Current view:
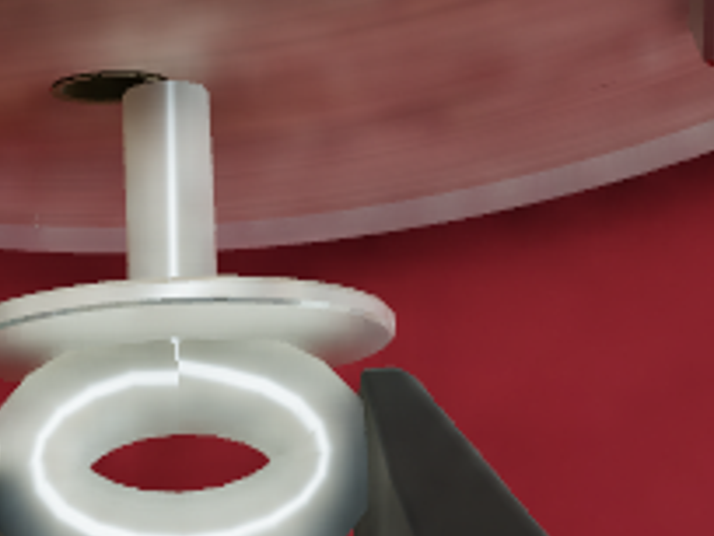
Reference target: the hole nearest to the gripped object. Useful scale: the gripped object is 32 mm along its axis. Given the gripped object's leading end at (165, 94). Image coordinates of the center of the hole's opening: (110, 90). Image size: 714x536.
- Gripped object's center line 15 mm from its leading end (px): (174, 323)
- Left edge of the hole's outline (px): (62, 93)
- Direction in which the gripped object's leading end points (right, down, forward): [-0.05, -0.92, 0.40]
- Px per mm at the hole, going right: 15.0
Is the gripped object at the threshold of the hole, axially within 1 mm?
Yes
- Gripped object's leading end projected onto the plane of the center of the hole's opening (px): (164, 80)
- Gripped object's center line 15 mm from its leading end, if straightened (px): (177, 327)
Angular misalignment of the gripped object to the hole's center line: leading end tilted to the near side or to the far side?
Far side
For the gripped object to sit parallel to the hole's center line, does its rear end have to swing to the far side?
Yes
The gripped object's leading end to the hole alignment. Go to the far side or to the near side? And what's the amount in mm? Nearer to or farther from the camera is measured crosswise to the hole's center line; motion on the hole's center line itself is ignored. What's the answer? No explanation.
Far side, 2 mm
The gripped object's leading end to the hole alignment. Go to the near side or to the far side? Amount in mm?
Far side, 2 mm
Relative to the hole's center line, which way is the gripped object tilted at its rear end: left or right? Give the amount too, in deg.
Left, 1 deg
